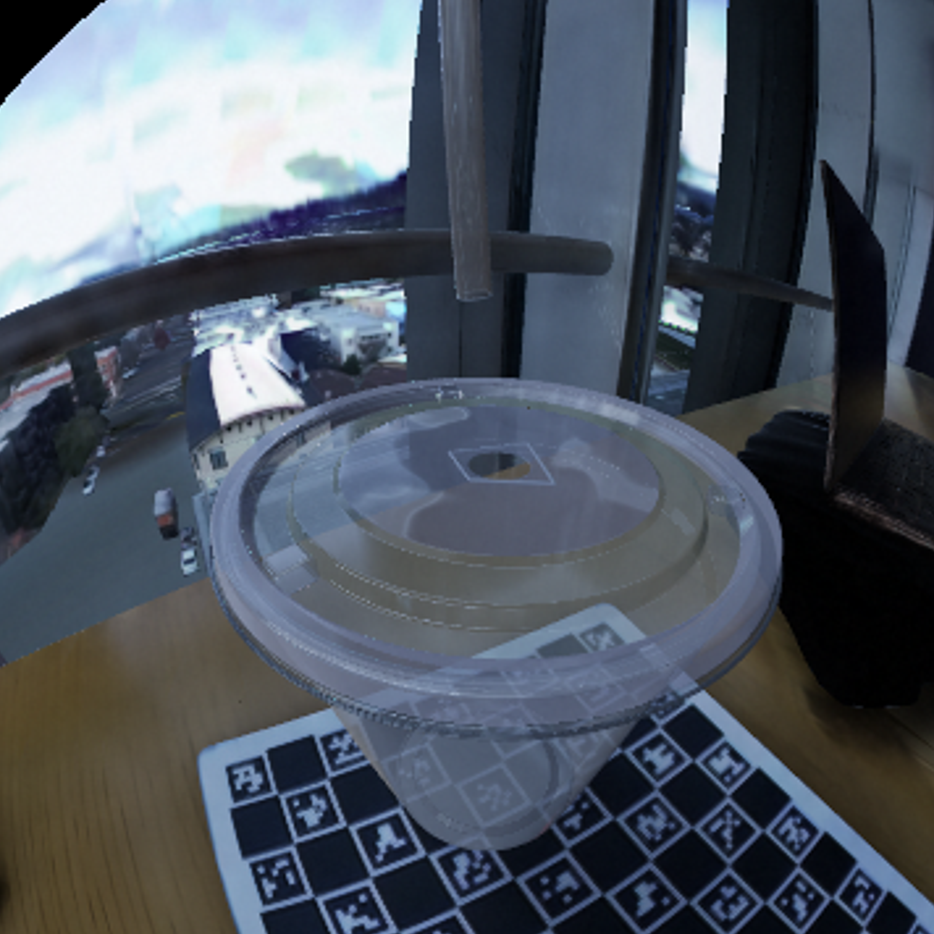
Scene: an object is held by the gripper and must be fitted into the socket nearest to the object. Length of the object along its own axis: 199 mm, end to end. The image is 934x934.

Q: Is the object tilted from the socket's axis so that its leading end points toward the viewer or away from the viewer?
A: away

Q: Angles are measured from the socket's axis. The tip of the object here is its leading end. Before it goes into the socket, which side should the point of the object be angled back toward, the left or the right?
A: It should be angled back toward the left.

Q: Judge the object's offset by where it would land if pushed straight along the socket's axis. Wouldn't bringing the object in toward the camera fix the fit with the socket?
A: Yes

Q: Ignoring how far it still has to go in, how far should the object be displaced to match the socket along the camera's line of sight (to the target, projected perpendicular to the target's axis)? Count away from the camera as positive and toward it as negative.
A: -5.6 mm
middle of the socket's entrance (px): [508, 461]
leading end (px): [474, 296]
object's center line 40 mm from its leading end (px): [461, 60]
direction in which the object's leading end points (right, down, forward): [0.02, 0.73, 0.68]
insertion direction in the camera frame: [-0.06, 0.83, 0.56]
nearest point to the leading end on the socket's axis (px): [515, 300]
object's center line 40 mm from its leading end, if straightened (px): [486, 70]
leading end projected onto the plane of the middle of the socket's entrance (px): [472, 447]
